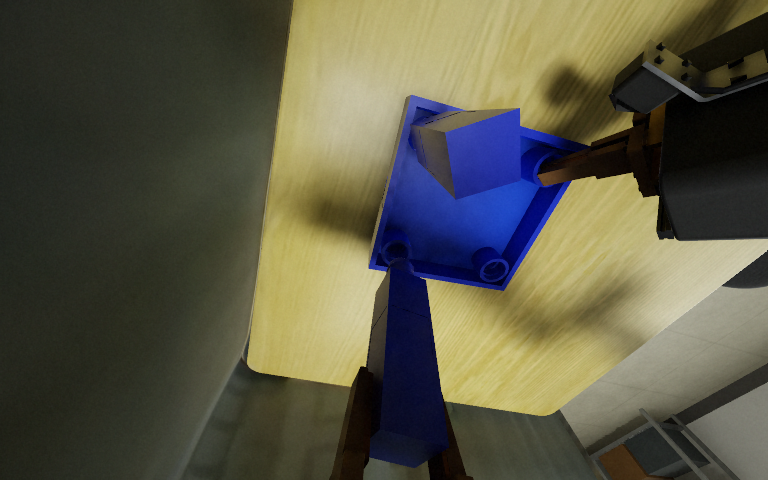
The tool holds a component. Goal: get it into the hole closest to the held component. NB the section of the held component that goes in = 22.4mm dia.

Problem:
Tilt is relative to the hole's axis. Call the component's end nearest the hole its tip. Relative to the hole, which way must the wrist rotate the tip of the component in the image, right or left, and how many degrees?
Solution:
Left, 7 degrees
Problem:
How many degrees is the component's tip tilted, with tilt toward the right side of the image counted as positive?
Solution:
7°
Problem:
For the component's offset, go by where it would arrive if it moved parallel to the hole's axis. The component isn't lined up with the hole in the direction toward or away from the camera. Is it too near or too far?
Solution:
Too near
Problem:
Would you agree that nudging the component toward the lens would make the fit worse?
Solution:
Yes
